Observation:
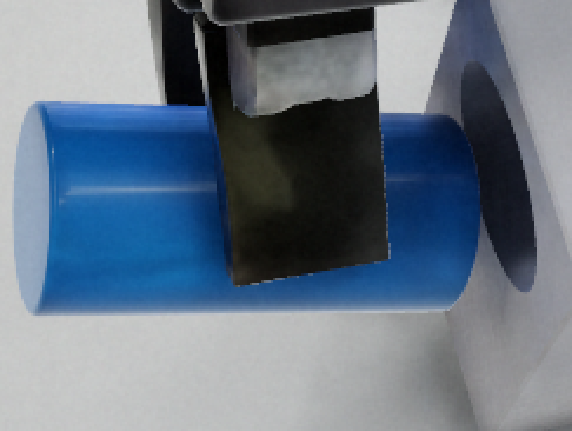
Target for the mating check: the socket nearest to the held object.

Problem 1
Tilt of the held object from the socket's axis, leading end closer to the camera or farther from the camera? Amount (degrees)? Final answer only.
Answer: Farther, 12 degrees

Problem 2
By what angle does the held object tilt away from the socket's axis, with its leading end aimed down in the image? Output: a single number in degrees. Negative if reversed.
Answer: 13

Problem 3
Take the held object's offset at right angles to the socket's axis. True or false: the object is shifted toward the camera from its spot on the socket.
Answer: False

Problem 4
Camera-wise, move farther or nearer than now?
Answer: Nearer

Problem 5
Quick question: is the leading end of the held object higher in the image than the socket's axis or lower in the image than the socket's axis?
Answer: Lower

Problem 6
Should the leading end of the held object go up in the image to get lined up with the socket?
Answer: Yes

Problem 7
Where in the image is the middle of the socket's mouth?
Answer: (497, 176)

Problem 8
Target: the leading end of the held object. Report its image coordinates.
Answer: (443, 212)

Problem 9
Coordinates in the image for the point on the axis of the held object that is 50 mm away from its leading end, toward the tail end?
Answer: (104, 209)

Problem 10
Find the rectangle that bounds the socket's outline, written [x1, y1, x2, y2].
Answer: [461, 59, 536, 292]

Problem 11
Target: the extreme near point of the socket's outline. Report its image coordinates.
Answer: (524, 169)

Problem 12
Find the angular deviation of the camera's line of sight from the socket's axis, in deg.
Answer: 77 degrees

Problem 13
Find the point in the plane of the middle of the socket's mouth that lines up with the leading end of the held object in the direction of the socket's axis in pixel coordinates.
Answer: (481, 203)
